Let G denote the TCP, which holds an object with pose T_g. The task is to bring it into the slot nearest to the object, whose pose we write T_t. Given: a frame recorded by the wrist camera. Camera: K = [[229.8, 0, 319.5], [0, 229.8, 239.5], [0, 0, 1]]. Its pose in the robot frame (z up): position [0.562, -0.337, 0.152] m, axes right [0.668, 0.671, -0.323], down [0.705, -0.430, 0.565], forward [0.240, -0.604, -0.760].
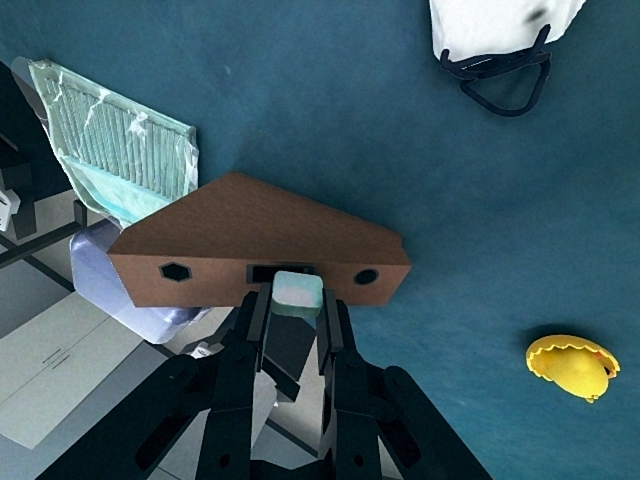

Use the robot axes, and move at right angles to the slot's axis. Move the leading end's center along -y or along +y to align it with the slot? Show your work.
Move right ≈ -9.8 mm, along [0.65, 0.60, -0.46]
Move farther from the camera ≈ -0.5 mm, along [0.65, -0.76, -0.07]
y: -9.8 × 0.6 + -0.5 × -0.76 = -5.5 mm
So: -y
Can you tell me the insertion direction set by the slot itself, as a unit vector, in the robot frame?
[-0.39, -0.25, -0.89]
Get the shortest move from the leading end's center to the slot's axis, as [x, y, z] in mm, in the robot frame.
[-6.7, -5.6, 4.5]
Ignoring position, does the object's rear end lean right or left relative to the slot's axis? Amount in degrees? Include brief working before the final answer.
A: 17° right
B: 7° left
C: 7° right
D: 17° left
Leading end at (298, 279)
20 mm back along its center line: (296, 308)
If it were straight, that would be at (300, 310)
The difference has a component of 4.9 px left
At about 1.98 px/mm, that's 4.9 / 1.98 = 2.5 mm
Its rear end leans asin(2.5 / 20) = 7° that way, so its leading end points right
So: B
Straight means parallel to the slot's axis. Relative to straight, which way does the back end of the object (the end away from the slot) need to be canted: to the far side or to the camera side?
Far side
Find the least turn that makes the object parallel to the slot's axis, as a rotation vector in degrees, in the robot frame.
[-1, 8, -2]
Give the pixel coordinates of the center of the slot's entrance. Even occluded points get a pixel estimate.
(280, 275)
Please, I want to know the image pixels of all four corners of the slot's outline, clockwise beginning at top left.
(252, 266), (308, 268), (304, 283), (252, 282)
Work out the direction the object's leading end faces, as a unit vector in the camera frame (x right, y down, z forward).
[-0.03, -0.60, 0.80]
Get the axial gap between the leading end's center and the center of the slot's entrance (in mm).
3.5
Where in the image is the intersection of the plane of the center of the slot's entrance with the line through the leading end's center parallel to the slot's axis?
(297, 274)
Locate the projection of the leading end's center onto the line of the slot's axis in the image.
(280, 279)
